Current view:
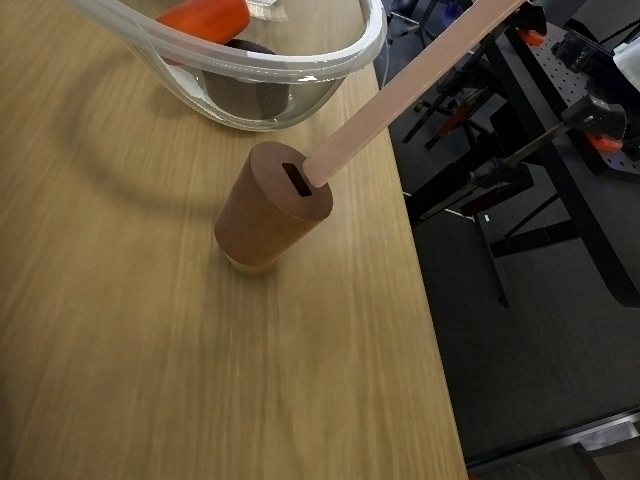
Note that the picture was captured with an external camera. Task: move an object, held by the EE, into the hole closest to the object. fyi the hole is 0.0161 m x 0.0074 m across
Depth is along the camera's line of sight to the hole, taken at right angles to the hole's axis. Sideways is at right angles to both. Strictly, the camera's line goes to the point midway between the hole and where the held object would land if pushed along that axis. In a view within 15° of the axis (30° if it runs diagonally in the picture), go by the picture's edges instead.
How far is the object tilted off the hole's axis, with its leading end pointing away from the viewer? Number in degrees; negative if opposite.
-8
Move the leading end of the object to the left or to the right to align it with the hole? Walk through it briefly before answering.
Leading end at (308, 178), hole at (297, 179)
Gap along the axis ≈ 3.8 mm
Pushed straight in, it lands at (303, 184)
Its miss has a component of 7.6 px to the right
Scale that way ≈ 2.57 px/mm
Offset = 7.6 / 2.57 = 3.0 mm
Final answer: Left
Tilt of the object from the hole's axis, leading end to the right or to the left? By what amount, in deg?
Left, 5°
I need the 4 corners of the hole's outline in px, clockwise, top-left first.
(280, 162), (293, 163), (313, 195), (301, 197)
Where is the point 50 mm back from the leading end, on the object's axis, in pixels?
(439, 56)
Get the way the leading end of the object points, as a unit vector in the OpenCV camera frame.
[-0.71, 0.47, 0.52]
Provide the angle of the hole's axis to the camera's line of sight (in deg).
56°
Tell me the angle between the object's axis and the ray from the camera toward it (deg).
67°
